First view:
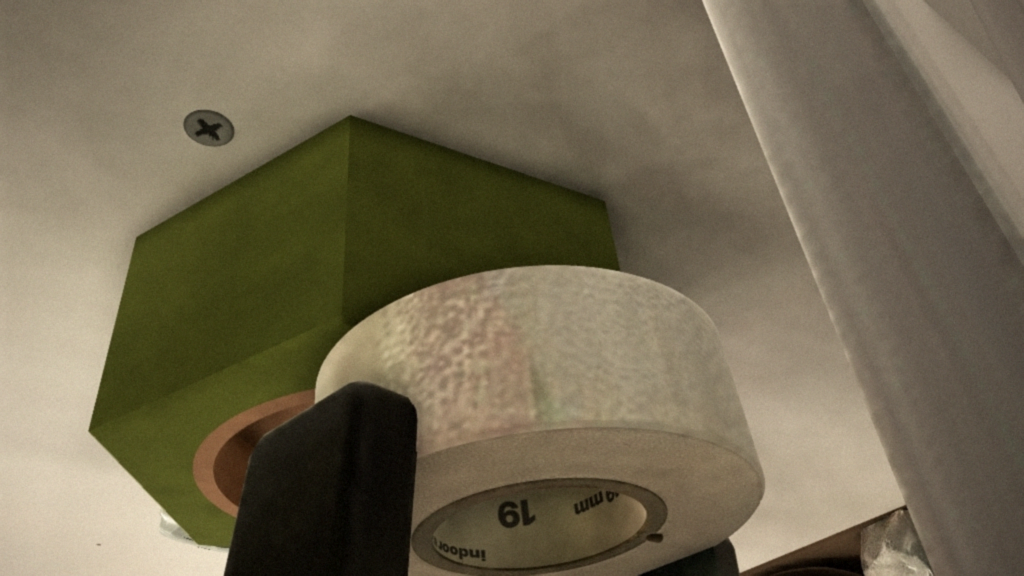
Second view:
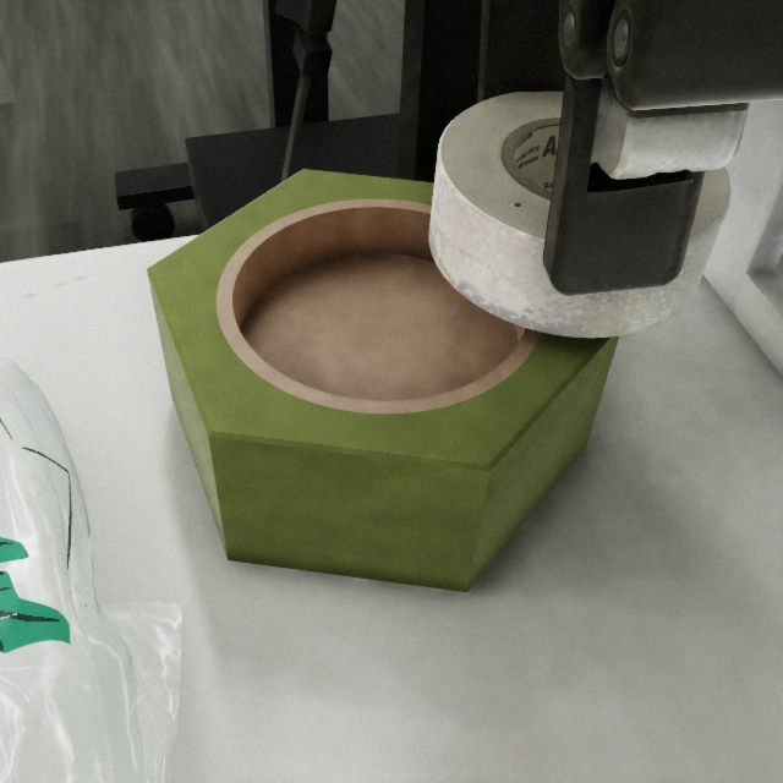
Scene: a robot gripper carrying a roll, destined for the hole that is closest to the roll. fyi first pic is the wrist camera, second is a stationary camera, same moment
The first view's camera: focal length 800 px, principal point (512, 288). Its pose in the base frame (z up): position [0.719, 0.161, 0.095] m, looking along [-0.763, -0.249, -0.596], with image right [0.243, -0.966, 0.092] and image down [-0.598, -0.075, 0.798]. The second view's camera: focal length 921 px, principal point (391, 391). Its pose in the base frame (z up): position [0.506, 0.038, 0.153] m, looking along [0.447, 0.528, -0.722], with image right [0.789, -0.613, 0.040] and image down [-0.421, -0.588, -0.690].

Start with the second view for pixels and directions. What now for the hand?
Shift the roll 34.3 mm to the left and 17.1 mm toward the viewer. Then guide it straight in.
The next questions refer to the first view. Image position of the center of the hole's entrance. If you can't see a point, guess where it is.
(392, 476)
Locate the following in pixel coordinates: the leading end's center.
(521, 390)
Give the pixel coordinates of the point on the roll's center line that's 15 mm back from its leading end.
(535, 494)
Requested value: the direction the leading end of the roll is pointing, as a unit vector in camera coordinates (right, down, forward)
[-0.11, -0.79, 0.60]
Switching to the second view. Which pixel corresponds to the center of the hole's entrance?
(381, 293)
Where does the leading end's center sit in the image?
(563, 247)
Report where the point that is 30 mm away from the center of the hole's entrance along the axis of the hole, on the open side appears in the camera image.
(387, 158)
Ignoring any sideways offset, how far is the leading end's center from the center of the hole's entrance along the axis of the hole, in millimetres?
3.4 mm
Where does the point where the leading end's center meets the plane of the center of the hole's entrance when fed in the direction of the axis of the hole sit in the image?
(560, 260)
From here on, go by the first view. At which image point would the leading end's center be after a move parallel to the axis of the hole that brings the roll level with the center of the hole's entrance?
(519, 368)
